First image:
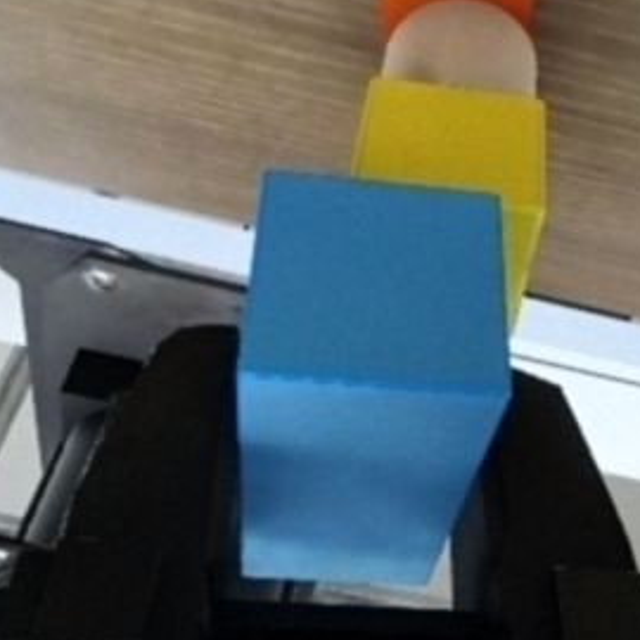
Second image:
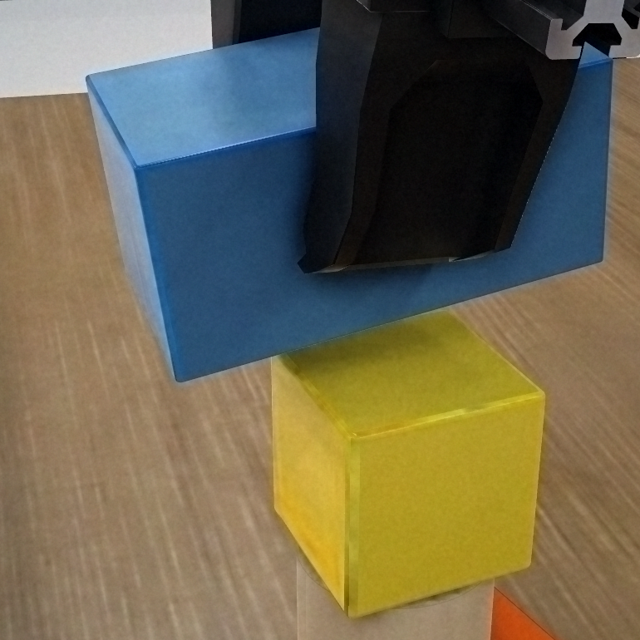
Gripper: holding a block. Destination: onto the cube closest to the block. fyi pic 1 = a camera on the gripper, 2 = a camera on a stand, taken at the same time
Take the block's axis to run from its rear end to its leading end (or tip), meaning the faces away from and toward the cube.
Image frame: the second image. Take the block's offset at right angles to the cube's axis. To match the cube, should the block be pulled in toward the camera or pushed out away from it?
Pulled in
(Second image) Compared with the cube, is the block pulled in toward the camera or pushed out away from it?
Pushed out
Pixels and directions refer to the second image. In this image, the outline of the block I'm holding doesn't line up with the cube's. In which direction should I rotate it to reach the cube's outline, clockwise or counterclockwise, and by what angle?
Counterclockwise, 4°.
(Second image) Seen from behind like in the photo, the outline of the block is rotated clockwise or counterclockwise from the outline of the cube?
clockwise
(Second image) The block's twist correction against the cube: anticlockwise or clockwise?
The twist correction is anticlockwise.
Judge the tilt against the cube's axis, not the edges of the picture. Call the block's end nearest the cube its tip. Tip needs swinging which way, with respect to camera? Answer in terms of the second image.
Toward the camera.
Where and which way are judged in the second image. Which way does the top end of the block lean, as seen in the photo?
Left
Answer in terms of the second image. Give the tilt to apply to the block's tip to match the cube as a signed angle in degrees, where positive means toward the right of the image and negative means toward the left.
-5°
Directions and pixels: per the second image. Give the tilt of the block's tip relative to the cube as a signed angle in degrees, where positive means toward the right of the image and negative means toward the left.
+5°
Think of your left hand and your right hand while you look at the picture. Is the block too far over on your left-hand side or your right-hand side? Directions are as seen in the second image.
It's too far over on the left-hand side.
